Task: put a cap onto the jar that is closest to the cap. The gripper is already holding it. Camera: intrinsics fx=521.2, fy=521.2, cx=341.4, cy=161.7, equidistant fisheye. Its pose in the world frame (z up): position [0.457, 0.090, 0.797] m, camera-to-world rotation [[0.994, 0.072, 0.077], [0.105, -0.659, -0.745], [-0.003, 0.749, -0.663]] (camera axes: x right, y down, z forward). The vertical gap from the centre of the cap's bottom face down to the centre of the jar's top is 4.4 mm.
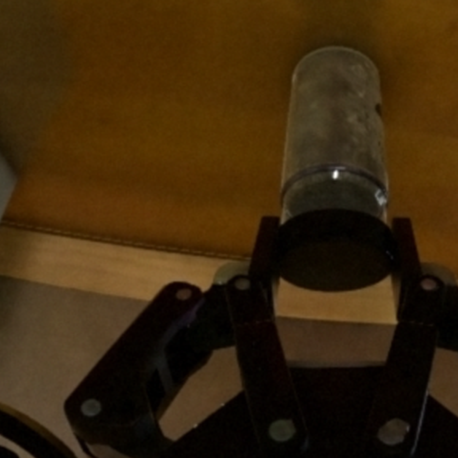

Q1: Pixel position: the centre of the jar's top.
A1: (333, 226)
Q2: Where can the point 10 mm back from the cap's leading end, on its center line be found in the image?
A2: (334, 263)
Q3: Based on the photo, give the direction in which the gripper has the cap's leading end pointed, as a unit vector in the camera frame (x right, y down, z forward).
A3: [-0.02, -0.79, 0.61]
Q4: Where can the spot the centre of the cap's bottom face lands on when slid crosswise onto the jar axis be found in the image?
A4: (333, 236)
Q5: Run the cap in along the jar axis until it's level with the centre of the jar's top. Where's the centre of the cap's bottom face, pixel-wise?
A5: (334, 230)
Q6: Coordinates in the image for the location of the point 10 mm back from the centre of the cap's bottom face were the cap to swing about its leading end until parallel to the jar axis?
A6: (333, 262)
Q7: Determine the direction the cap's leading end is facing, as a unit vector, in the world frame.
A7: [-0.03, 0.06, -1.00]
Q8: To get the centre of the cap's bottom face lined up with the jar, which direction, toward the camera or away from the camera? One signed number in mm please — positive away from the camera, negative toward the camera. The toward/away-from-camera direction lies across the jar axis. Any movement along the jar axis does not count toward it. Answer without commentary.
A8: -2.4
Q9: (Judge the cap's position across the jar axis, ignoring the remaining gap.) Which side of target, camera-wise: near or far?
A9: Far.
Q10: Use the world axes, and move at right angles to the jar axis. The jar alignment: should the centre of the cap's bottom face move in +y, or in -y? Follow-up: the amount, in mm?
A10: 2.4 mm +y
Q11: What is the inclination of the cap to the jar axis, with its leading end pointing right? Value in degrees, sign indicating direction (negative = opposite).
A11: -1
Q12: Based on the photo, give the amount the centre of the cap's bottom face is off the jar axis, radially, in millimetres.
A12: 2.4
